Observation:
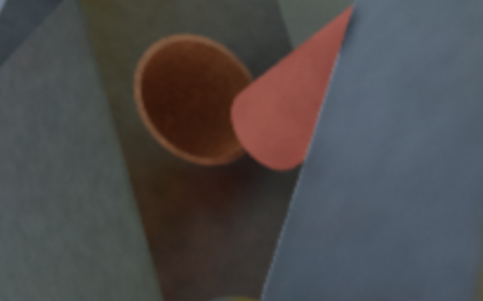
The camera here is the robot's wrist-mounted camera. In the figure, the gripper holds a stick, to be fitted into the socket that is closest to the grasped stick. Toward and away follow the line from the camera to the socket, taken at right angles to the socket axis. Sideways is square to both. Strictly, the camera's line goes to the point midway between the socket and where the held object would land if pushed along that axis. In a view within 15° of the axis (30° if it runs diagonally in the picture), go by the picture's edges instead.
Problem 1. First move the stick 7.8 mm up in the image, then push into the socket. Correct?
Not yet. Tilt the stick's back end 14° towards the camera, pivoting on its leading end. Then make that move, and push it straight in.
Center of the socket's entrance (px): (200, 98)
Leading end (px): (265, 131)
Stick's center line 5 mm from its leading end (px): (293, 109)
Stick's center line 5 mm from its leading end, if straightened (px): (288, 114)
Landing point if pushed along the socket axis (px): (241, 149)
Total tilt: 14°
